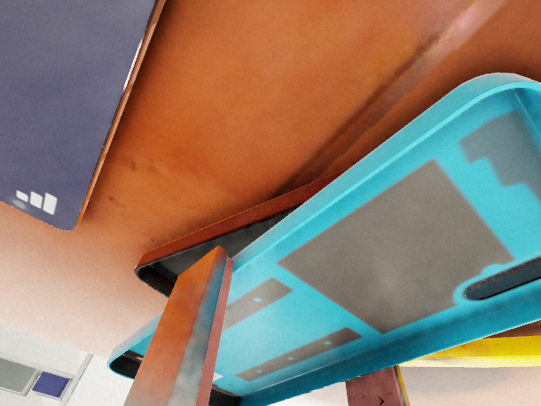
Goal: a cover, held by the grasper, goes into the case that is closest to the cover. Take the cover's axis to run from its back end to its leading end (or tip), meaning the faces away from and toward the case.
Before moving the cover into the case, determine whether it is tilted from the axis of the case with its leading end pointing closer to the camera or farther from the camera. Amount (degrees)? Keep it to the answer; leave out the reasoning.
7° farther
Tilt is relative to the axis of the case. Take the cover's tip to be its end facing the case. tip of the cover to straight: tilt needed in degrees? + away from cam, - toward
-7°
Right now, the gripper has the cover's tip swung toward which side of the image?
Left
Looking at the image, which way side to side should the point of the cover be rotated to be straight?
Right
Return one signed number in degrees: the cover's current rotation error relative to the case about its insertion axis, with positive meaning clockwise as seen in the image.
-11
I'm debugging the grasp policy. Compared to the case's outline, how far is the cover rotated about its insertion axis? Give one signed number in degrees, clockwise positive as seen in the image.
-11°
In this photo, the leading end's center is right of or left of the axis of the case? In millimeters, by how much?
8.2 mm left
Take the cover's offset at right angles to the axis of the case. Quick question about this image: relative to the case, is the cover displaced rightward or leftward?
It's displaced leftward.
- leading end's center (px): (298, 316)
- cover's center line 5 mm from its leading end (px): (299, 328)
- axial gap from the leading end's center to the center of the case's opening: 14.9 mm
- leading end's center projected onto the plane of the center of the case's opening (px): (301, 280)
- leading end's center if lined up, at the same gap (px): (321, 318)
